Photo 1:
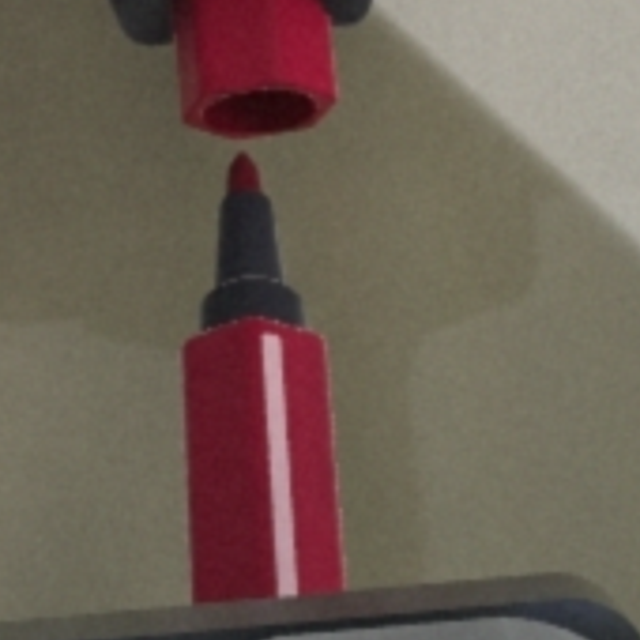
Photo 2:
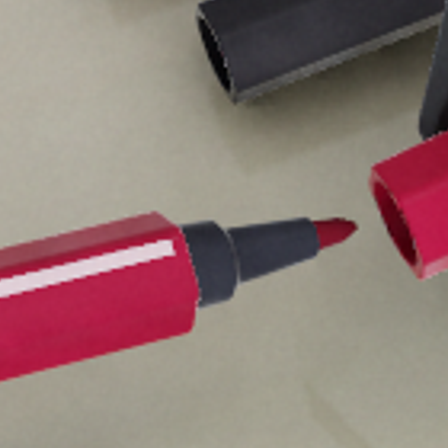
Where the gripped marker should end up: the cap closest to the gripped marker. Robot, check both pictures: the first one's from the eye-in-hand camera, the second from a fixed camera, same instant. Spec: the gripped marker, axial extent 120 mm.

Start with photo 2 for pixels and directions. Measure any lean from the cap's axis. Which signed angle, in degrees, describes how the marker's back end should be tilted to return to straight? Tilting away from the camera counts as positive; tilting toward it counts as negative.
+12°
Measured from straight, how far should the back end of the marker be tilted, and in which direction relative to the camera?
12°, away from the camera
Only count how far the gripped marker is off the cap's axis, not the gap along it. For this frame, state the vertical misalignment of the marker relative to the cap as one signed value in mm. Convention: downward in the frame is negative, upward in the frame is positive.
+1.3 mm
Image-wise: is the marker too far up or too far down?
Too far up
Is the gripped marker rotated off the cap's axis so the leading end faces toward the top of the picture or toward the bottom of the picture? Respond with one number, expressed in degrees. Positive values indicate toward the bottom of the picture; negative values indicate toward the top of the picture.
10
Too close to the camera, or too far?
Too far.
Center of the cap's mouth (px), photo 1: (259, 112)
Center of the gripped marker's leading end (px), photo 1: (241, 152)
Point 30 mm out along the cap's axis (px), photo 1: (295, 517)
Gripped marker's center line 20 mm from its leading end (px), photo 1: (256, 388)
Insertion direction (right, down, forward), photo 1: [-0.07, -0.92, 0.38]
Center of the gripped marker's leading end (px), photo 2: (357, 225)
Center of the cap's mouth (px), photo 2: (395, 223)
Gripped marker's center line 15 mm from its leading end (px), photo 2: (202, 264)
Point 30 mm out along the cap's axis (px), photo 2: (86, 367)
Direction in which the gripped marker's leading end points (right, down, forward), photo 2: [0.88, -0.22, 0.41]
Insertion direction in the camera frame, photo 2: [0.89, -0.41, 0.22]
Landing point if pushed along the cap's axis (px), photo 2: (387, 211)
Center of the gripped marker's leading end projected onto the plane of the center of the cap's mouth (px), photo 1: (238, 114)
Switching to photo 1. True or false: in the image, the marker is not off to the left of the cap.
False
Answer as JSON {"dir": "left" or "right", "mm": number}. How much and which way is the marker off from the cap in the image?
{"dir": "left", "mm": 1.5}
